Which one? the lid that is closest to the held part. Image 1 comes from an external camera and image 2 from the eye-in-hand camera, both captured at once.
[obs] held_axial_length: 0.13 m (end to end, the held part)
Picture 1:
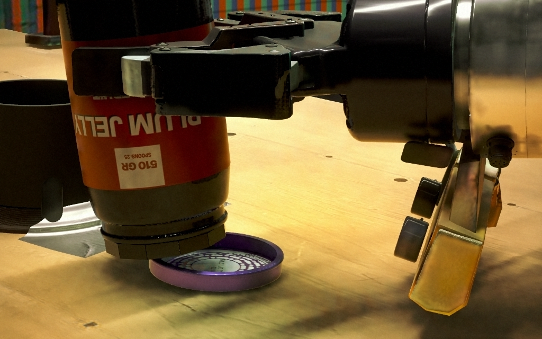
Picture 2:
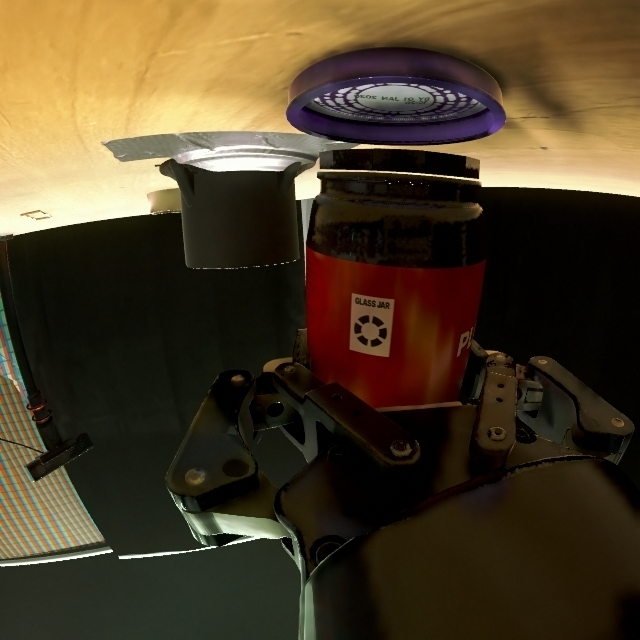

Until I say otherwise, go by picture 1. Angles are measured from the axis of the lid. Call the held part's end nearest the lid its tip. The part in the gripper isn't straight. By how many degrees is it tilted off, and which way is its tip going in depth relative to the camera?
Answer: 3°, tip toward the camera

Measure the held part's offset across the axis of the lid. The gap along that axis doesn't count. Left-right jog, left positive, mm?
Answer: -24 mm

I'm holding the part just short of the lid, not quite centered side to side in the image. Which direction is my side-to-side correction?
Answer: Rightward.

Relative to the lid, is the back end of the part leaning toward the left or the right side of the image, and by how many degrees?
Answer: Toward the left side, 8 degrees

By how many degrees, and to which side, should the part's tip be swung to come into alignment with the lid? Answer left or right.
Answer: 8 degrees, left
